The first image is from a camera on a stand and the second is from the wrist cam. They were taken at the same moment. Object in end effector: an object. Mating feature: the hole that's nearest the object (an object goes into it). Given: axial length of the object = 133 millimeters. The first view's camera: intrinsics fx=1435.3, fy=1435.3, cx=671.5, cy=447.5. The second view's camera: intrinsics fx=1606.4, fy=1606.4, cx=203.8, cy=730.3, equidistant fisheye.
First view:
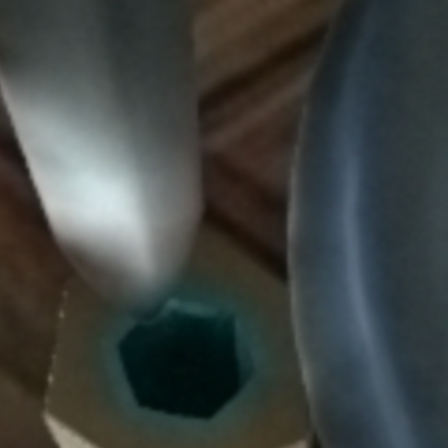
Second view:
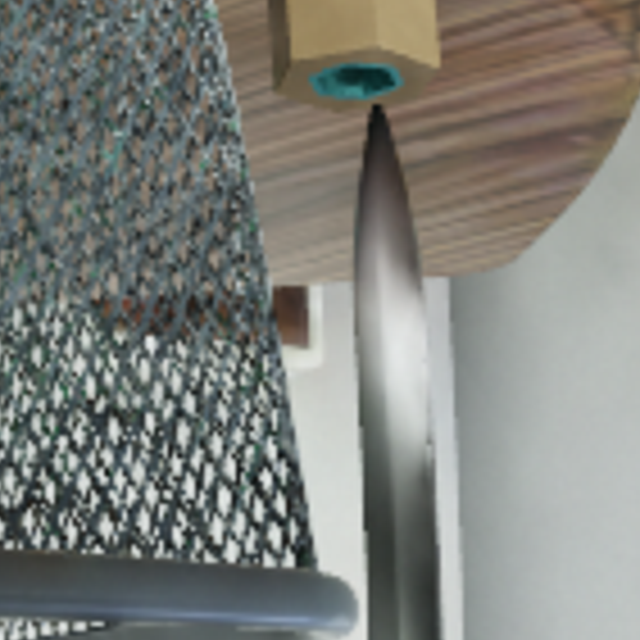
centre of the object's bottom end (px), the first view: [145, 312]
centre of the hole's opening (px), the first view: [187, 358]
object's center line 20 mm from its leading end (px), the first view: [124, 214]
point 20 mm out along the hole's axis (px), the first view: [167, 243]
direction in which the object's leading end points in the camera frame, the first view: [-0.29, 0.19, 0.94]
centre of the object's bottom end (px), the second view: [377, 106]
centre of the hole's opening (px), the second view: [356, 81]
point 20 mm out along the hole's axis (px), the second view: [368, 239]
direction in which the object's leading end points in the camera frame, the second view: [-0.02, -0.99, 0.11]
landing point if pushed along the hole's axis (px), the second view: [375, 89]
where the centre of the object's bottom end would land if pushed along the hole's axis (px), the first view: [148, 323]
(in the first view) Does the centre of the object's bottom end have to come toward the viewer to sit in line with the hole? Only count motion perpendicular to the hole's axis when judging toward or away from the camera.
yes
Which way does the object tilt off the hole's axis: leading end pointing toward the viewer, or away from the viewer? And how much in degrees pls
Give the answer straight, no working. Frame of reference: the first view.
5.6 deg away
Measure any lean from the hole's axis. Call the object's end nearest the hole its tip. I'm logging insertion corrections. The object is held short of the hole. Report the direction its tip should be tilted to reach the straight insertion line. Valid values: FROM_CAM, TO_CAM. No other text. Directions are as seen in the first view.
TO_CAM
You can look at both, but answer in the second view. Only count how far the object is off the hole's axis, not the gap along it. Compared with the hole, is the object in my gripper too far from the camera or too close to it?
It's too far from the camera.
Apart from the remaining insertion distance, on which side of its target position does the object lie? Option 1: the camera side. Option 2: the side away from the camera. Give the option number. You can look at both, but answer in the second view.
2
